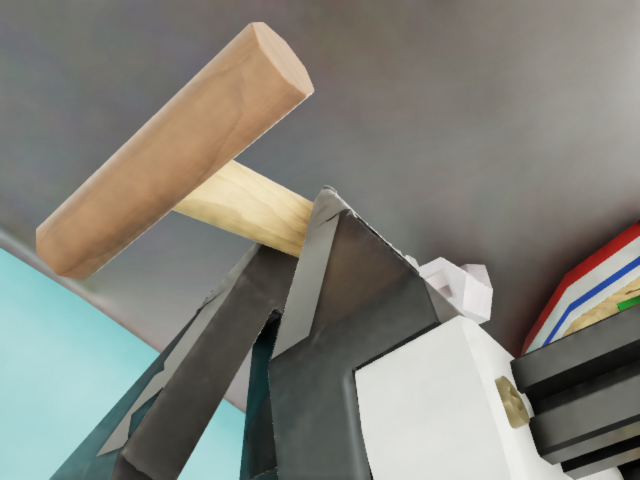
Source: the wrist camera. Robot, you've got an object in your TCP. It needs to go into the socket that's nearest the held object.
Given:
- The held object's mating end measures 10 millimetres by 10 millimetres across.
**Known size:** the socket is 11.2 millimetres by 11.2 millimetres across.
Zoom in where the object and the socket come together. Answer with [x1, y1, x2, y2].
[370, 220, 490, 340]
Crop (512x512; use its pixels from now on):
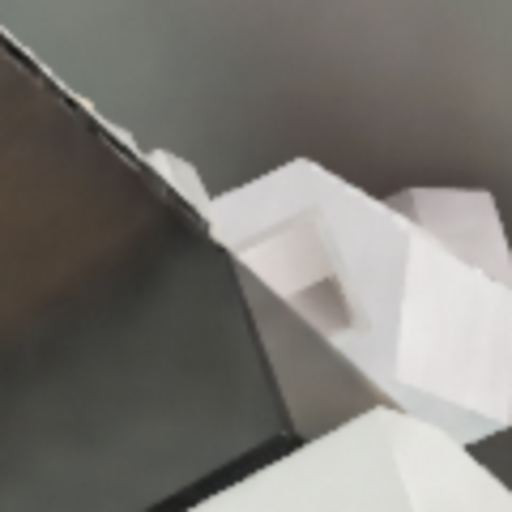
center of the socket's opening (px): [282, 295]
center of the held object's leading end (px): [185, 254]
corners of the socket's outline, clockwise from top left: [211, 267], [312, 218], [358, 323], [253, 372]
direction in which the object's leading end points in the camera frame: [0.58, 0.26, 0.77]
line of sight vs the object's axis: 29°
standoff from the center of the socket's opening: 32.9 mm
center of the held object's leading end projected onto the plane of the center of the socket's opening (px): [320, 313]

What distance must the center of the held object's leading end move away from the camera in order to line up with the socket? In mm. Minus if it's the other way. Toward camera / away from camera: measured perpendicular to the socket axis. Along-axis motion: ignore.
4.1

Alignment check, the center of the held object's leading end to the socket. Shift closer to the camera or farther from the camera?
farther

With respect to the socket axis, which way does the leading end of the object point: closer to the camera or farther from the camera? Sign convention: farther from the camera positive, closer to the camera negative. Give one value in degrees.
-4
